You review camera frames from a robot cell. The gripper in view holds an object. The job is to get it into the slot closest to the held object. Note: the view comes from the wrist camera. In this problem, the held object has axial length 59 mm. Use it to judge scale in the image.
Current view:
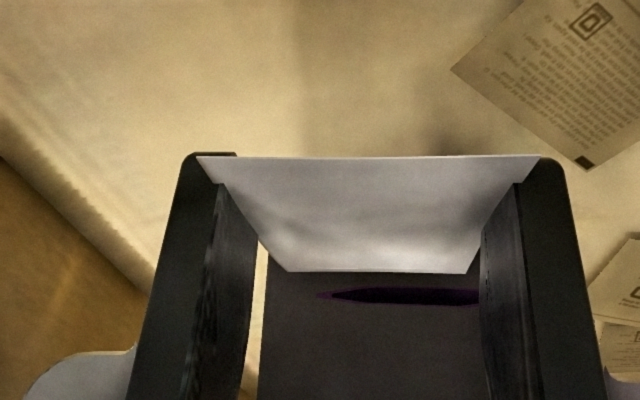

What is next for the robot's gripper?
Tilt the object's tail end 6° away from the viewer, pivoting on its leading end. Move the object 9.6 mm to the right and 0.6 mm toward the viewer. Then push it straight in.
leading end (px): [374, 272]
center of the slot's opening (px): [415, 296]
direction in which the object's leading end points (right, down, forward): [0.13, 0.34, 0.93]
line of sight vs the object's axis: 12°
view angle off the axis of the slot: 16°
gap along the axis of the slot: 10.8 mm
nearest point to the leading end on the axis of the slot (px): [419, 282]
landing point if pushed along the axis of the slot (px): [374, 286]
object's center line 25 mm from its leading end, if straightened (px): [375, 227]
